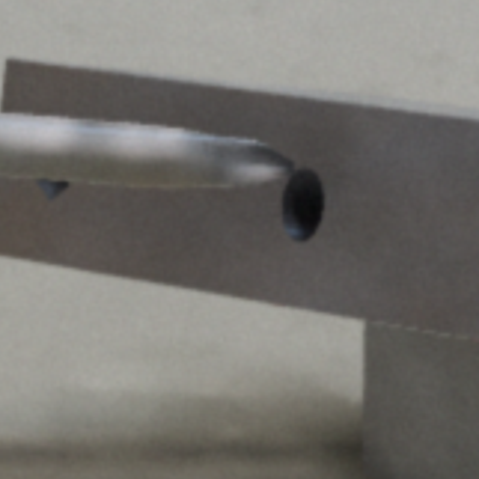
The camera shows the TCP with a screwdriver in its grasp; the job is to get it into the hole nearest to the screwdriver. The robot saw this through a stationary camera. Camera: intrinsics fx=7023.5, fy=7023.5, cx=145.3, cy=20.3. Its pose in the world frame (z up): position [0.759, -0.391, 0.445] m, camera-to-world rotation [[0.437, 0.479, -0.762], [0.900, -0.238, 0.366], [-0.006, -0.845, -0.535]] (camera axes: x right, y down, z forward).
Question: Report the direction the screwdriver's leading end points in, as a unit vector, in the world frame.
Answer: [0.02, 0.94, -0.35]
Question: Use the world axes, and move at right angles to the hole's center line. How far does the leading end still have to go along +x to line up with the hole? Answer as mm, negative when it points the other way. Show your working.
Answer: Move down in the image ≈ 3.3 mm, along [0.45, -0.33, -0.83]
Move farther from the camera ≈ 1.9 mm, along [-0.89, -0.17, -0.42]
x: 3.3 × 0.45 + 1.9 × -0.89 = -0.2 mm
Answer: -0.2
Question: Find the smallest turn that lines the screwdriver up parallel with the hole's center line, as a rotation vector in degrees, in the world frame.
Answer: [-1, 0, 1]
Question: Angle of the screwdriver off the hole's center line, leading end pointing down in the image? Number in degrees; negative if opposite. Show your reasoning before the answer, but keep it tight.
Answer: Leading end at (293, 168)
20 mm back along its center line: (108, 152)
If it were straight, that would be at (112, 150)
The difference has a component of 2.5 px down in the image
At about 10.93 px/mm, that's 2.5 / 10.93 = 0.2 mm
Its rear end leans asin(0.2 / 20) = 1° that way, so its leading end points up in the image
Answer: -1
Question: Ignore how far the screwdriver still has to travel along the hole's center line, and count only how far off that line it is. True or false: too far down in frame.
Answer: False
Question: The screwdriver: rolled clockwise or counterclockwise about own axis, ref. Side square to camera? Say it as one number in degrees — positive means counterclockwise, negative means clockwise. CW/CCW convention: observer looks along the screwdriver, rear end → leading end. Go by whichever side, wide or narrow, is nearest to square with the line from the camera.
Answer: 3
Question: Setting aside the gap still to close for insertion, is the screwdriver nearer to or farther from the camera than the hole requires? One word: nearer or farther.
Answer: nearer
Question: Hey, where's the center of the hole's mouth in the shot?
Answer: (302, 205)
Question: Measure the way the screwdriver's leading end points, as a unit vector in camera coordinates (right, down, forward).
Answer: [0.85, 0.08, 0.51]
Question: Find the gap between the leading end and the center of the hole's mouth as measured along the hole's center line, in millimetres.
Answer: 2.7 mm
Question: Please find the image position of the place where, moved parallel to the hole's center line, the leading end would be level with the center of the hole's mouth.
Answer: (317, 170)
